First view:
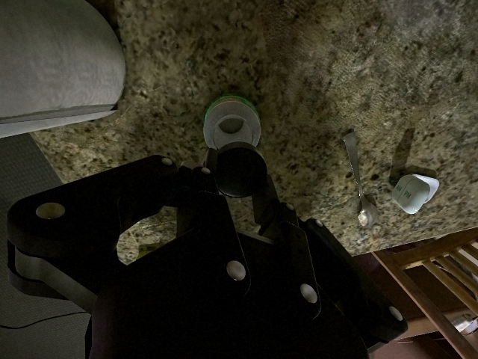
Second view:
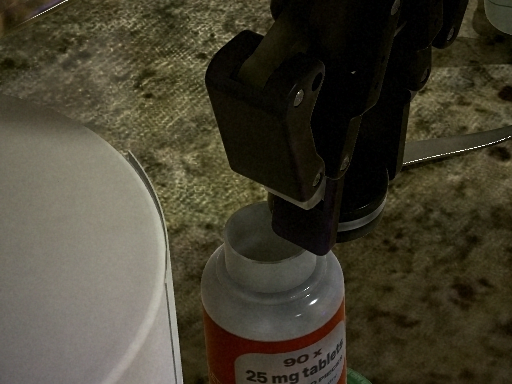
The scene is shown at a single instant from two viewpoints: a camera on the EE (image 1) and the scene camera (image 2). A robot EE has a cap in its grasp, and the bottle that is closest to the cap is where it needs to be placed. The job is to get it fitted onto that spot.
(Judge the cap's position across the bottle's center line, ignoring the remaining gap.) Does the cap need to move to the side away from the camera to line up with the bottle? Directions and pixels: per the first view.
No

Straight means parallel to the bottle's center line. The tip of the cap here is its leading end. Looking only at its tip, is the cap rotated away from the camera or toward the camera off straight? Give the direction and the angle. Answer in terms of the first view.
Toward the camera, 6°

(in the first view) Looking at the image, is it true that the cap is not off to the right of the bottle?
No

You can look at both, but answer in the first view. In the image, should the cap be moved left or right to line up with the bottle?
Left

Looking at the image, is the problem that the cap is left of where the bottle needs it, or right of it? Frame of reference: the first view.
It's right of it.
